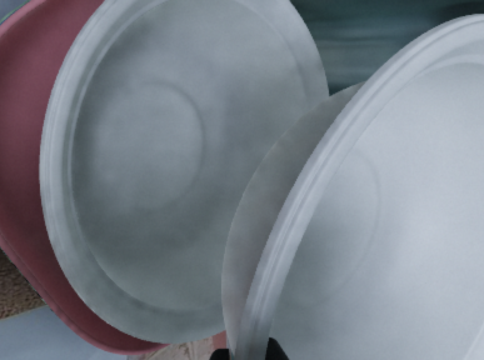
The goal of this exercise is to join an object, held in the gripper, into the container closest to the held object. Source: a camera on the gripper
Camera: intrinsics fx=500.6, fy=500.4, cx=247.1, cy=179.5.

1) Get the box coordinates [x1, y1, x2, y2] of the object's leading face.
[227, 109, 396, 336]
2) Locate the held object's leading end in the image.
[323, 227]
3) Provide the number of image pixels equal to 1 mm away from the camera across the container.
1.9
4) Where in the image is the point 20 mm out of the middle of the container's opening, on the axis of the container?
[270, 168]
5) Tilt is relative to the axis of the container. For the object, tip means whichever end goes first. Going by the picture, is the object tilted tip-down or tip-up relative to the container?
tip-up
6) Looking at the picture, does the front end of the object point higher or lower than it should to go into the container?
higher
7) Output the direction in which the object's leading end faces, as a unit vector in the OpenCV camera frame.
[-0.63, -0.29, 0.72]
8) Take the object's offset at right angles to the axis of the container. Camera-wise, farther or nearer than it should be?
Farther
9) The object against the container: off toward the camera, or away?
away
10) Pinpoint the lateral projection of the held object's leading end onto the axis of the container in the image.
[318, 177]
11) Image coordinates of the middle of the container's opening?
[228, 160]
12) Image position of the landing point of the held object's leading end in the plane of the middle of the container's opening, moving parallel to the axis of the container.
[236, 204]
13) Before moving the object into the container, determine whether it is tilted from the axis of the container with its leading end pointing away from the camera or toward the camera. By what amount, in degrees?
Away, 5°
